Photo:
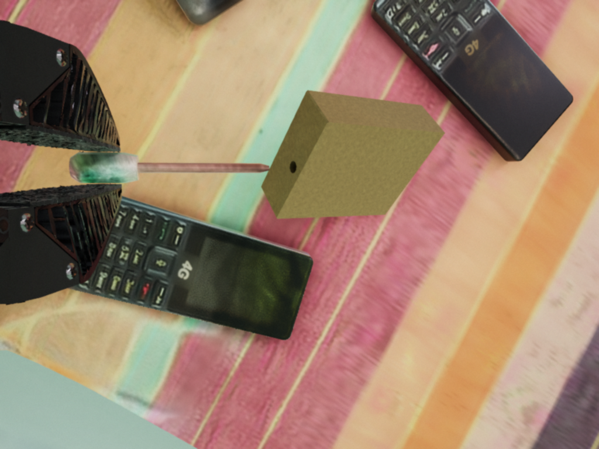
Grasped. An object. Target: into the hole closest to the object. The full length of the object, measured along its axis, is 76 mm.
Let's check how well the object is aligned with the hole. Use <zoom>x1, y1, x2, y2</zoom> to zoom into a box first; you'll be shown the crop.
<zoom>190, 130, 320, 260</zoom>
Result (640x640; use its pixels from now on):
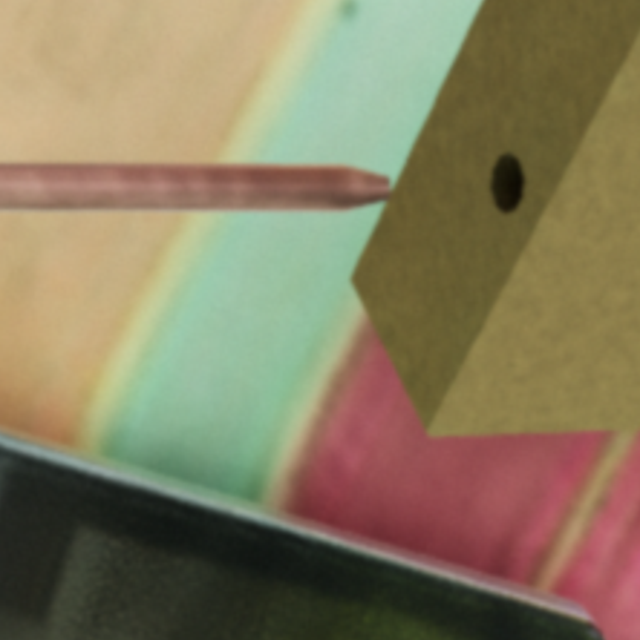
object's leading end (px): (389, 188)
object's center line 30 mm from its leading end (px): (21, 187)
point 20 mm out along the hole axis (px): (290, 176)
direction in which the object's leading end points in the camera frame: [0.98, -0.02, 0.19]
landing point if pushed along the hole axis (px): (456, 190)
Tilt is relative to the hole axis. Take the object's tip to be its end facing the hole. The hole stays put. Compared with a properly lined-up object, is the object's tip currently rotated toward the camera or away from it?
The tip is rotated 22.2° toward the camera.
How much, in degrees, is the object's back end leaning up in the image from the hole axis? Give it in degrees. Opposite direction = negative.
-1.4
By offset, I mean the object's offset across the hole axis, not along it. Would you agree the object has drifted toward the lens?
No
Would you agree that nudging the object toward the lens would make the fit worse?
No
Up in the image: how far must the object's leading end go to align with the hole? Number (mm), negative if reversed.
0.7
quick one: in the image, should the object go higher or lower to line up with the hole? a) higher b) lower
a
